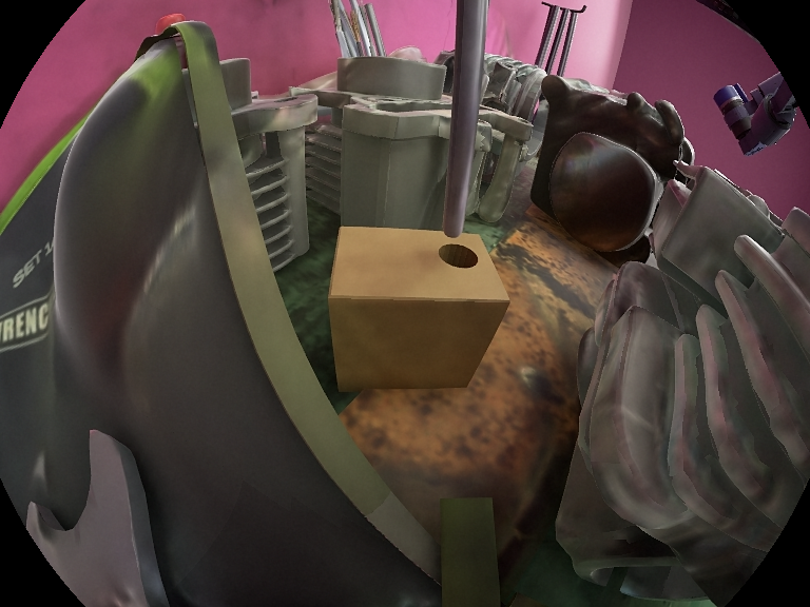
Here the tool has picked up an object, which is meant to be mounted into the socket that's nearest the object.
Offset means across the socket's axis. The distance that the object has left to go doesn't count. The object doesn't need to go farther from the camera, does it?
Yes, it does.
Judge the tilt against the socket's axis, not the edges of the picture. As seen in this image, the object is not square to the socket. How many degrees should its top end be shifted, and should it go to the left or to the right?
4.4 degrees, to the right
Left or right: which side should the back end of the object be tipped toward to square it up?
Right
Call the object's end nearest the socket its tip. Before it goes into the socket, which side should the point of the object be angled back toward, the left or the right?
It should be angled back toward the left.
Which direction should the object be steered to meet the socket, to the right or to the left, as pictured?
It should be steered to the right.
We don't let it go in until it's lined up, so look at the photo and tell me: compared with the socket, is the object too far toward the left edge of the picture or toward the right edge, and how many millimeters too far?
Toward the left edge, 3 mm
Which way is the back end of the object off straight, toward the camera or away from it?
Toward the camera, by 12.9°.
